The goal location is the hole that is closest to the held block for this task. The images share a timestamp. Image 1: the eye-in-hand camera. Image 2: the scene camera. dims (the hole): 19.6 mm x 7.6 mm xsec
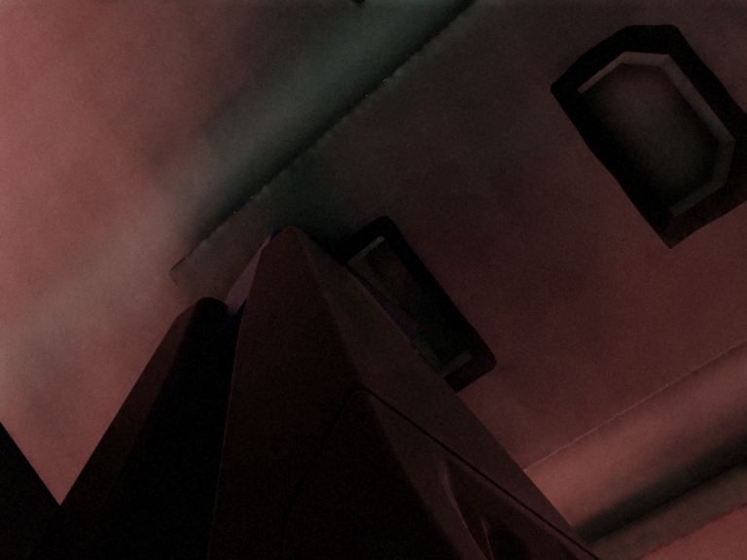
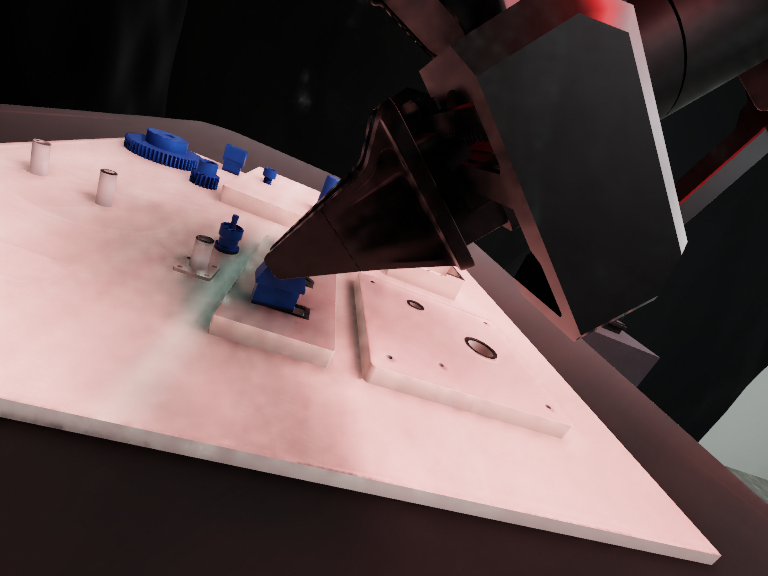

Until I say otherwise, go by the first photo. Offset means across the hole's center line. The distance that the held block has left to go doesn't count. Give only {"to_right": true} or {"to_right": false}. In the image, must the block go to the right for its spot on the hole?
{"to_right": true}

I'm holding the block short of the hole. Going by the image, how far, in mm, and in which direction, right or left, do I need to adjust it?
6.6 mm, right

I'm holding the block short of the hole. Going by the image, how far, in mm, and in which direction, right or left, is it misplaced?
6.6 mm, left

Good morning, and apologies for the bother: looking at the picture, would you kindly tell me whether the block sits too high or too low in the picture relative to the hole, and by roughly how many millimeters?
Too high, by 1.5 mm

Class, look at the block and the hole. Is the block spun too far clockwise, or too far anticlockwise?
anticlockwise
